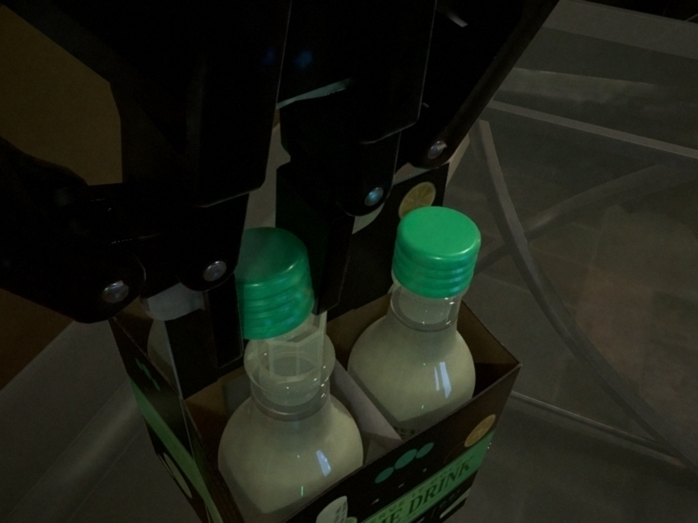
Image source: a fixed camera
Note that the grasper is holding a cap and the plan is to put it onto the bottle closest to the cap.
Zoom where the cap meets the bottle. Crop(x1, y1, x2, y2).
crop(160, 190, 360, 390)
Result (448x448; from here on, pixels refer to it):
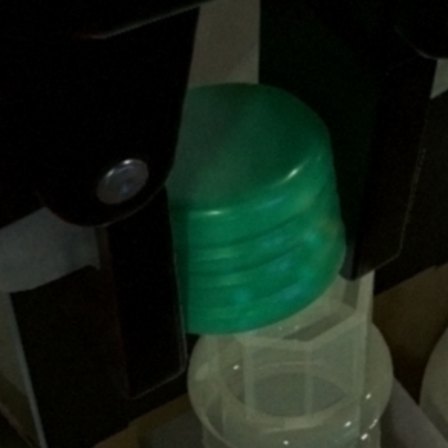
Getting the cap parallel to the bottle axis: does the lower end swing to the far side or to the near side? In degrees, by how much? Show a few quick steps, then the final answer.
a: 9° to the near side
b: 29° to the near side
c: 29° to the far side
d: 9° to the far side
Lower end at (235, 264)
10 mm back along its center line: (221, 194)
If it were straight, that would be at (232, 202)
The difference has a component of 9.8 px to the far side
At about 6.38 px/mm, that's 9.8 / 6.38 = 1.5 mm
Its tail end leans asin(1.5 / 10) = 9° that way, so its lower end points to the near side
So: d
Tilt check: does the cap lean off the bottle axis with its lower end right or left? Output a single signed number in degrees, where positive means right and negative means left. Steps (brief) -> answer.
Lower end at (235, 264)
10 mm back along its center line: (221, 194)
If it were straight, that would be at (232, 202)
The difference has a component of 10.9 px left
At about 9.18 px/mm, that's 10.9 / 9.18 = 1.2 mm
Its tail end leans asin(1.2 / 10) = 7° that way, so its lower end points right
So: +7
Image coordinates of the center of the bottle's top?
(289, 285)
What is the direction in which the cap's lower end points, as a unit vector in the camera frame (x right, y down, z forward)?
[0.08, 0.82, 0.57]
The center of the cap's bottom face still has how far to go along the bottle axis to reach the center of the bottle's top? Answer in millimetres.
3.7 mm
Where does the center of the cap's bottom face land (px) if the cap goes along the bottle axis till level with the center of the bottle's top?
(236, 285)
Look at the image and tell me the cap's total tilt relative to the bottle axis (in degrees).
11°
